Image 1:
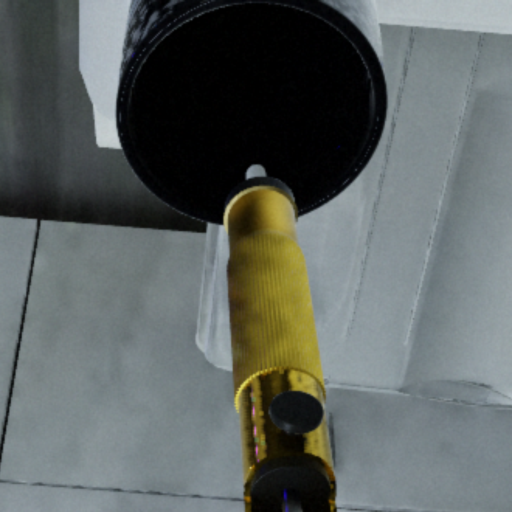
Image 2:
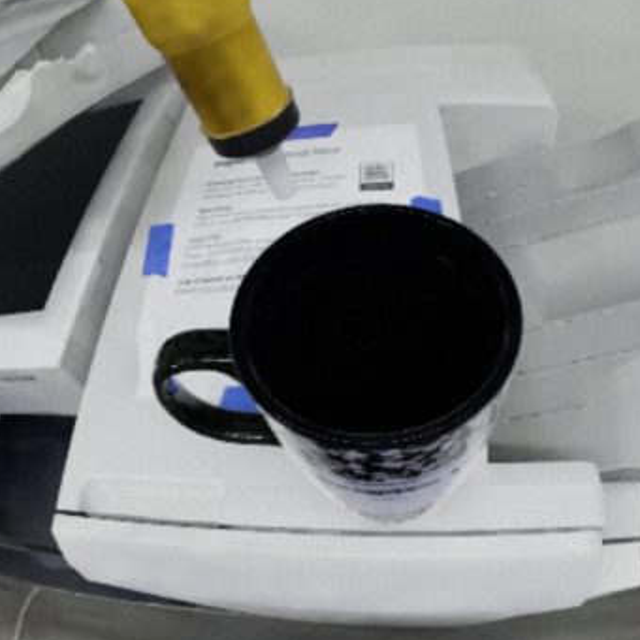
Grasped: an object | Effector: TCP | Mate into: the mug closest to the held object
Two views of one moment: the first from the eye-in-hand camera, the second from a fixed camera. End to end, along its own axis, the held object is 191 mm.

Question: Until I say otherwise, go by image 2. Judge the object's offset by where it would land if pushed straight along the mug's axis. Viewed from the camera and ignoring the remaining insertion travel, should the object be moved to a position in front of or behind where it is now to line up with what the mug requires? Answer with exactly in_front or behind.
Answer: in_front

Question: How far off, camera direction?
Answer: 3.0 mm too far from the camera.

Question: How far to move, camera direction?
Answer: 3.0 mm toward the camera.

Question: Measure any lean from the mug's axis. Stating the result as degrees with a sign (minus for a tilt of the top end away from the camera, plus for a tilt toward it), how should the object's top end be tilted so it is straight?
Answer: +3.7°

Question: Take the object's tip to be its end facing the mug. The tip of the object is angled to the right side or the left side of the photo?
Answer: It is angled to the right side.

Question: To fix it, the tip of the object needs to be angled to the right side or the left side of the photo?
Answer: It needs to be angled to the left side.

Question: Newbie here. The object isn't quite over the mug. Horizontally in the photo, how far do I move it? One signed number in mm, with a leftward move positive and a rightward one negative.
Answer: -15.2 mm

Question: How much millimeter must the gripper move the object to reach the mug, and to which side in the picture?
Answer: 15.2 mm to the right
